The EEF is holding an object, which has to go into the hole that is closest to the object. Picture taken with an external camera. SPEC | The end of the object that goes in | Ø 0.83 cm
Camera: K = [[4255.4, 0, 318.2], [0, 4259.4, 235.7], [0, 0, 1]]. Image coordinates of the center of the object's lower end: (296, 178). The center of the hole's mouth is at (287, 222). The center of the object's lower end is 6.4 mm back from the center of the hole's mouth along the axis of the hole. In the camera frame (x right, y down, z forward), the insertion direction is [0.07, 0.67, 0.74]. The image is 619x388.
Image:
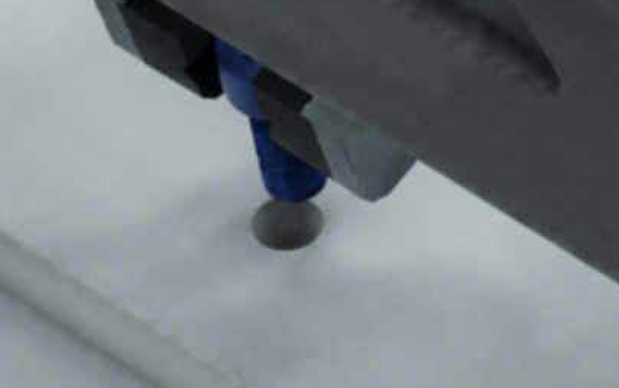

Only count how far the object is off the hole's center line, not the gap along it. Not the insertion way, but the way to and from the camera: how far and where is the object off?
1.4 mm too far from the camera
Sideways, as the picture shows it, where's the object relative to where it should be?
Too far right
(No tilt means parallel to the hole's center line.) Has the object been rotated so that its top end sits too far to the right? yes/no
no
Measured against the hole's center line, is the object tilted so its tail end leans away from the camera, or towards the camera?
towards
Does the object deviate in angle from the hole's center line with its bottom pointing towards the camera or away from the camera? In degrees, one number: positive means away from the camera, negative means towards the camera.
7
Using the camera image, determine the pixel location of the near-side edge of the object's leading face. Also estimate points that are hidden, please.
(299, 205)
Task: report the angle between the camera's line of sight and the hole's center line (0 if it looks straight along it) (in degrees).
42°
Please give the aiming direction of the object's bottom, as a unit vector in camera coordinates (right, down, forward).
[0.11, 0.56, 0.82]
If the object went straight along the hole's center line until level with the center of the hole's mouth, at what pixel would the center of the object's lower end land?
(299, 213)
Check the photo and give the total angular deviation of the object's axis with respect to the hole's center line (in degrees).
8°
